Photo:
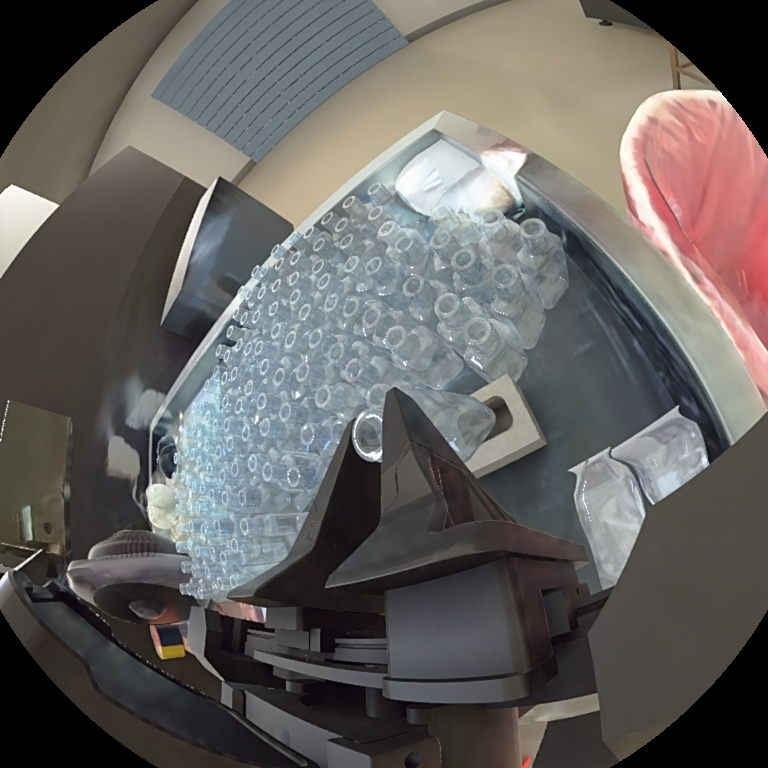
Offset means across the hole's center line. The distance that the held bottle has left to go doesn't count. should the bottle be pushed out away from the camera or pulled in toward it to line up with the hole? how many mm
pushed out away from the camera, 3 mm

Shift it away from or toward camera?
Away

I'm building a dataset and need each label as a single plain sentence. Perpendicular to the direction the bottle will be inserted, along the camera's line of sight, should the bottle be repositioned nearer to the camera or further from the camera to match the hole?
It should be repositioned further from the camera.

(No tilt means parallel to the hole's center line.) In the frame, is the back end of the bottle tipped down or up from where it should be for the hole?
down

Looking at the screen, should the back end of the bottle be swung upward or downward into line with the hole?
upward

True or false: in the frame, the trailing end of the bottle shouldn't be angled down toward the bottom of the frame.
True

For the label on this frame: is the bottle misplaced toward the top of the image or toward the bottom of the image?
Bottom

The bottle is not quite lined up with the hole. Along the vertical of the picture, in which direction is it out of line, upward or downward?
Downward

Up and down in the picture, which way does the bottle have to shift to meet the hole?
Up

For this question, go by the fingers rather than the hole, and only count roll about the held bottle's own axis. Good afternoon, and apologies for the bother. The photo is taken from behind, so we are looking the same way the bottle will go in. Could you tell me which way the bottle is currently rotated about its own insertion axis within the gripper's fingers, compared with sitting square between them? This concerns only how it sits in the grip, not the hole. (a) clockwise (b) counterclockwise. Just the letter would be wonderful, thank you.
b

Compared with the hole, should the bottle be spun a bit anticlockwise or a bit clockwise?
clockwise

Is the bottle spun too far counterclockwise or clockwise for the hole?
Counterclockwise
